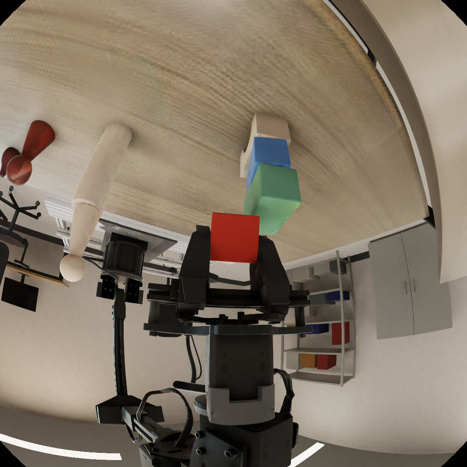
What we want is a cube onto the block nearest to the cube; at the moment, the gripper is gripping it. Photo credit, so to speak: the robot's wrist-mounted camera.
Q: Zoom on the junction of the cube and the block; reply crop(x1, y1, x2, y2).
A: crop(100, 100, 320, 320)
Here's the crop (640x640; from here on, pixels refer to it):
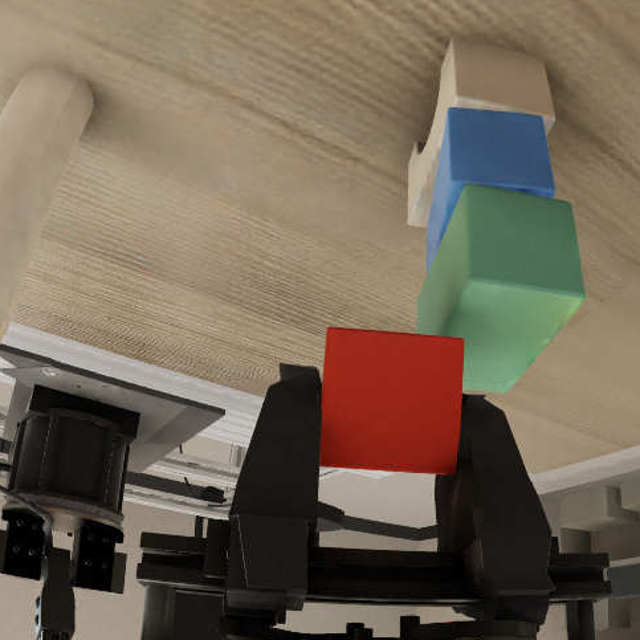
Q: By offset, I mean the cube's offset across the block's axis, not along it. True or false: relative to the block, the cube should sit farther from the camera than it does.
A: True
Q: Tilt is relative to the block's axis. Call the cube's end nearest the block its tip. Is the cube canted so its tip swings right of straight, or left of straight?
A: Right
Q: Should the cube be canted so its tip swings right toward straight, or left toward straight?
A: Left
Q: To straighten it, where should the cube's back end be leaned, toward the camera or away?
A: It should be leaned toward the camera.
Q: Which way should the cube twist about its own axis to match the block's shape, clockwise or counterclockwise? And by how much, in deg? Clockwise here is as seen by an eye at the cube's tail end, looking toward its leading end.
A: Clockwise, 2°
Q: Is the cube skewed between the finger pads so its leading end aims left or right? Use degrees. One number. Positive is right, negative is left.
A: 0
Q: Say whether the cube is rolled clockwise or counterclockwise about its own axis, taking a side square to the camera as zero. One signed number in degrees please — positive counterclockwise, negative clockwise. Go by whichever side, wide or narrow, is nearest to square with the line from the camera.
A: -6
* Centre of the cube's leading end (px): [388, 344]
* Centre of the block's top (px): [491, 348]
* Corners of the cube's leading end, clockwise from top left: [327, 325], [464, 337], [438, 359], [324, 350]
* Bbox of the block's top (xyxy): [414, 281, 590, 395]
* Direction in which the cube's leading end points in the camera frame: [0.06, -0.99, 0.13]
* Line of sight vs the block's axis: 63°
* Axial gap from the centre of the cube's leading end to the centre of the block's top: 6.2 mm
